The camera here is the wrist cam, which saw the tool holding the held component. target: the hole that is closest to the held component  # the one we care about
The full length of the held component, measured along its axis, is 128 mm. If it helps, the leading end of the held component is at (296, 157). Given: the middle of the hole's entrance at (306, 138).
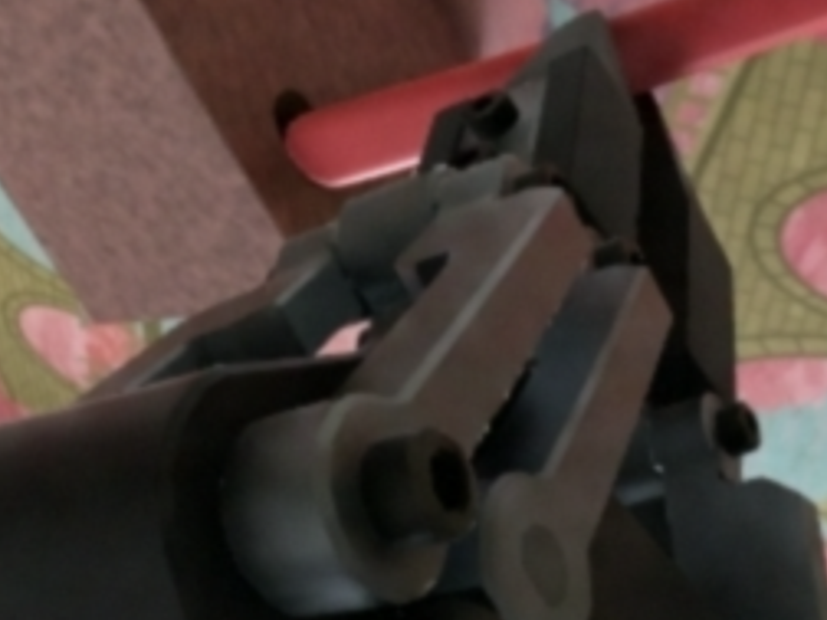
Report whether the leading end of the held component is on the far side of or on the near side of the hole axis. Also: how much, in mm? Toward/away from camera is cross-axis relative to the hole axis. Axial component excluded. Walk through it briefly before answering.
Leading end at (296, 157), hole at (306, 138)
Gap along the axis ≈ 4.1 mm
Pushed straight in, it lands at (278, 161)
Its miss has a component of 32.2 px to the near side
Scale that way ≈ 3.58 px/mm
Offset = 32.2 / 3.58 = 9.0 mm
Answer: Near side, 9.0 mm
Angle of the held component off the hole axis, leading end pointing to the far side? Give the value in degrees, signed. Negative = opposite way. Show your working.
Leading end at (296, 157)
50 mm back along its center line: (532, 86)
If it were straight, that would be at (551, 97)
The difference has a component of 14.1 px to the near side
At about 3.08 px/mm, that's 14.1 / 3.08 = 4.6 mm
Its rear end leans asin(4.6 / 50) = 5° that way, so its leading end points to the far side
Answer: 5
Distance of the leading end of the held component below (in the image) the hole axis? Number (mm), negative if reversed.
3.0
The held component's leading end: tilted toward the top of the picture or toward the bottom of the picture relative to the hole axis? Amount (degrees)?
Down, 3°
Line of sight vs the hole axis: 52°
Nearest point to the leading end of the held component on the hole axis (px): (323, 134)
